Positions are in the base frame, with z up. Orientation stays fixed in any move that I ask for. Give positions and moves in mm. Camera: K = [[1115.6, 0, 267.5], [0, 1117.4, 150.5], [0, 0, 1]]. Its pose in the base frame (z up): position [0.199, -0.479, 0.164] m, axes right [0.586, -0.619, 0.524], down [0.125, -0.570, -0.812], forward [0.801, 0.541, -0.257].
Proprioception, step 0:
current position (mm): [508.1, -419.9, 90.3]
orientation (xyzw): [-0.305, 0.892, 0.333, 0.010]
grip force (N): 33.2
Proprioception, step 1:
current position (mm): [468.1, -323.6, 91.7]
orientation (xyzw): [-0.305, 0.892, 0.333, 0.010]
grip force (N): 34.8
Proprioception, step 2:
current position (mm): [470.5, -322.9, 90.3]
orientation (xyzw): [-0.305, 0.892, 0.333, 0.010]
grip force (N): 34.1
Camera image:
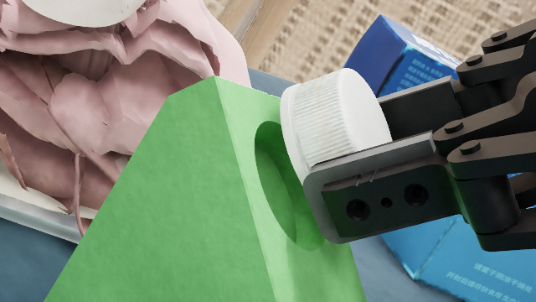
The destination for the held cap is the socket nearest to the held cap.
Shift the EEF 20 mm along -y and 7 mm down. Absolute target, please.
[470.5, -342.9, 83.3]
